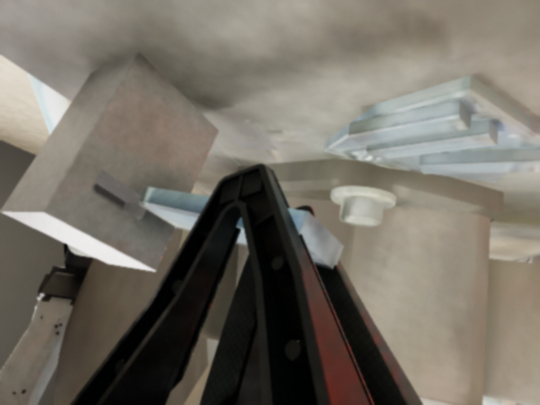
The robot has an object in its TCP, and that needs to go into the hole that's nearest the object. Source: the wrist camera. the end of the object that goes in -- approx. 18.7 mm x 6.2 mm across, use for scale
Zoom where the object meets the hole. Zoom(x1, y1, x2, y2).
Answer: zoom(60, 60, 280, 280)
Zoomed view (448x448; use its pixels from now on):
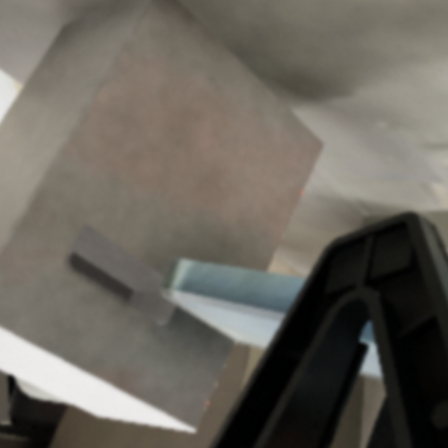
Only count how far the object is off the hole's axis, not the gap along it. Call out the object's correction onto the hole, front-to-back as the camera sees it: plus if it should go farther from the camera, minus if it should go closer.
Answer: -12.2 mm
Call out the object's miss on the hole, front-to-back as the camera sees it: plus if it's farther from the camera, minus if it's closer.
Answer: +12.2 mm
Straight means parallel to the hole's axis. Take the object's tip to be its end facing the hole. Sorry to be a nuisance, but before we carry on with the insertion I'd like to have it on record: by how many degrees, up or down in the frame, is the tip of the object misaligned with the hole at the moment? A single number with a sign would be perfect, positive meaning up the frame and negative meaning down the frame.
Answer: +7°
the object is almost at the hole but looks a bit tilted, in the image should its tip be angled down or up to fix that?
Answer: its tip should be angled down.
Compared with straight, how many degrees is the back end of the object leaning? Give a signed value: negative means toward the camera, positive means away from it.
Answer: -2°
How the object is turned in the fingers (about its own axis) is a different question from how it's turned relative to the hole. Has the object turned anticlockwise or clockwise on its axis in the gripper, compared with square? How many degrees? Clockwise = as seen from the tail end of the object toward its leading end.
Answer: 2 degrees clockwise
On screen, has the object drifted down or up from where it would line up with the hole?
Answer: Down
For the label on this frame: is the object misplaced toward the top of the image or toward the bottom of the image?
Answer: Bottom
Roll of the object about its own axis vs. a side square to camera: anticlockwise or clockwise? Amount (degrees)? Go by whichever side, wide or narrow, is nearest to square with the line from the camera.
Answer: 17 degrees clockwise
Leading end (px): (209, 303)
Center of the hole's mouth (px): (127, 277)
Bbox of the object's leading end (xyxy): [156, 257, 257, 344]
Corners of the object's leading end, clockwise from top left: (175, 257), (257, 312), (241, 344), (156, 292)
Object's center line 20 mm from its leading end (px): (289, 320)
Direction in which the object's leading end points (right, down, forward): [-0.75, -0.12, 0.65]
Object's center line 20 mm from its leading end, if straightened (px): (293, 303)
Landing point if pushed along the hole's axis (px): (195, 303)
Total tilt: 8 degrees
